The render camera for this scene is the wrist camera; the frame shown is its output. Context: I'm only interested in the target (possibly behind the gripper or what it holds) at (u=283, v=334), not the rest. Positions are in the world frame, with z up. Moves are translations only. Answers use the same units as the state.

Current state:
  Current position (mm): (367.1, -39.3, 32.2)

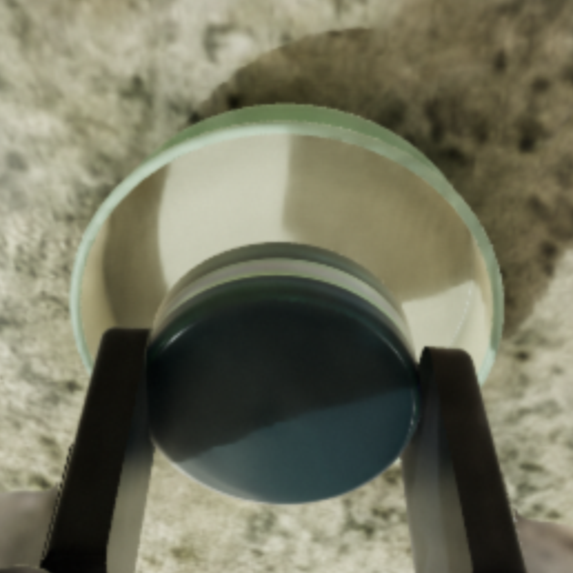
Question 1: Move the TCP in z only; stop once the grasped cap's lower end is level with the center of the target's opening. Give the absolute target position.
(367.1, -39.3, 21.7)
